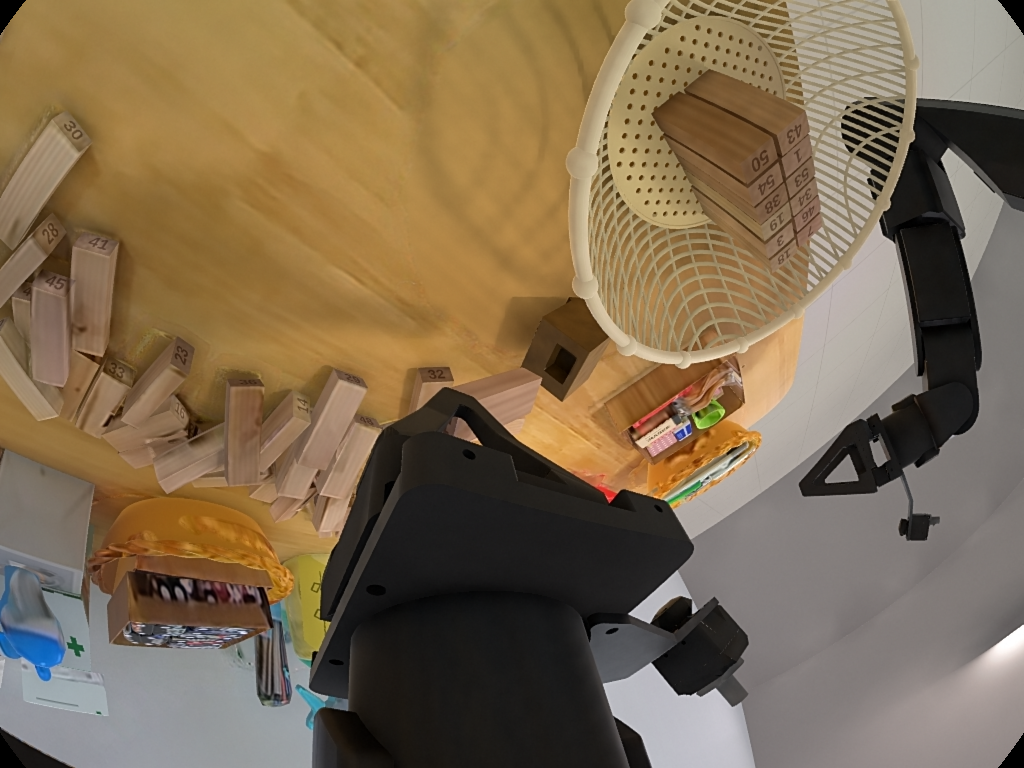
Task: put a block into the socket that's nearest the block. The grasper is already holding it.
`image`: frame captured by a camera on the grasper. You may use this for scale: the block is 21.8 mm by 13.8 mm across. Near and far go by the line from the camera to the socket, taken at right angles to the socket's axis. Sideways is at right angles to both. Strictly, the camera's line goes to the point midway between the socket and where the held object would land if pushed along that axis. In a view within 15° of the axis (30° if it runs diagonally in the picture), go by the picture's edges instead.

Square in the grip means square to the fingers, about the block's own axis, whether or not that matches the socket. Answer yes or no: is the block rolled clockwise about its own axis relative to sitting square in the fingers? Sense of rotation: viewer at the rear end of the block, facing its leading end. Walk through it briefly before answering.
Across its leading end, its midline runs from x=520, y=407 to x=532, y=372
Square in the fingers, that would run from x=518, y=405 to x=535, y=374
So it's rolled about 11° counterclockwise
Final answer: no
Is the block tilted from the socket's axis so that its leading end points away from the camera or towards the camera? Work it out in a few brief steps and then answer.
Leading end at x=526, y=390
30 mm back along its center line: x=493, y=402
If it were straight, that would be at x=491, y=416
The difference has a component of 8.8 px towards the camera
At about 1.29 px/mm, that's 8.8 / 1.29 = 6.8 mm
Its rear end leans asin(6.8 / 30) = 13° that way, so its leading end points away from the camera
Final answer: away
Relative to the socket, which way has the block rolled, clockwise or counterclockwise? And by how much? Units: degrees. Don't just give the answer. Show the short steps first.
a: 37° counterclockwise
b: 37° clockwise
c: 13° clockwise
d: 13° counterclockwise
Across its leading end, its midline runs from x=520, y=407 to x=532, y=372
Matched to the socket, that would run from x=517, y=404 to x=536, y=374
So it's rolled about 13° counterclockwise
Final answer: d
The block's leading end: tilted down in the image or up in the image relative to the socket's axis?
down
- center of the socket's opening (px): x=559, y=364
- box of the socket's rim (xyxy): [543, 342, 577, 385]
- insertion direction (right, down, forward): [0.60, -0.42, 0.68]
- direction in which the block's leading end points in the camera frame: [0.55, -0.18, 0.82]
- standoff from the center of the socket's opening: 35.4 mm
